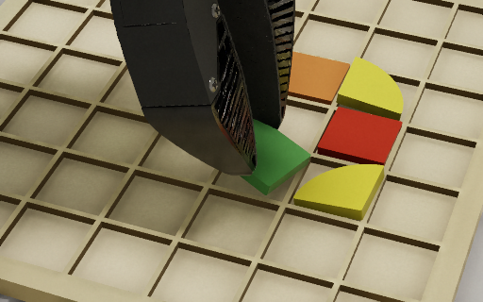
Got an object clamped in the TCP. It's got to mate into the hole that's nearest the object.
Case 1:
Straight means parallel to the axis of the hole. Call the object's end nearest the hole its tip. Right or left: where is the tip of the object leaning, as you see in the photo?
left

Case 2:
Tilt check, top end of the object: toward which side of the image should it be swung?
Left

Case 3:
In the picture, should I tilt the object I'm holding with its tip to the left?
No

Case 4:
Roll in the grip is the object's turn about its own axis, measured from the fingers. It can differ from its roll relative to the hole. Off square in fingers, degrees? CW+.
+18.1°

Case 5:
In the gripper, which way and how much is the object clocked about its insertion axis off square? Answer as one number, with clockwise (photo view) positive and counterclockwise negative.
18.1°

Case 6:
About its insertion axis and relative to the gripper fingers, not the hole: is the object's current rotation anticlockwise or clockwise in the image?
clockwise

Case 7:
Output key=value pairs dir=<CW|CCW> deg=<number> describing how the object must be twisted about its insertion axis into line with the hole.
dir=CCW deg=18.7

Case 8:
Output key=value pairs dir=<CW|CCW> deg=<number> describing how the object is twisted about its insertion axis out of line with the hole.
dir=CW deg=18.7

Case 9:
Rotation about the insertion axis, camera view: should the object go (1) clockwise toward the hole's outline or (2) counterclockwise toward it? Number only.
2

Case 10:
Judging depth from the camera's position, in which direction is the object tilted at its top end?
Toward the camera's position
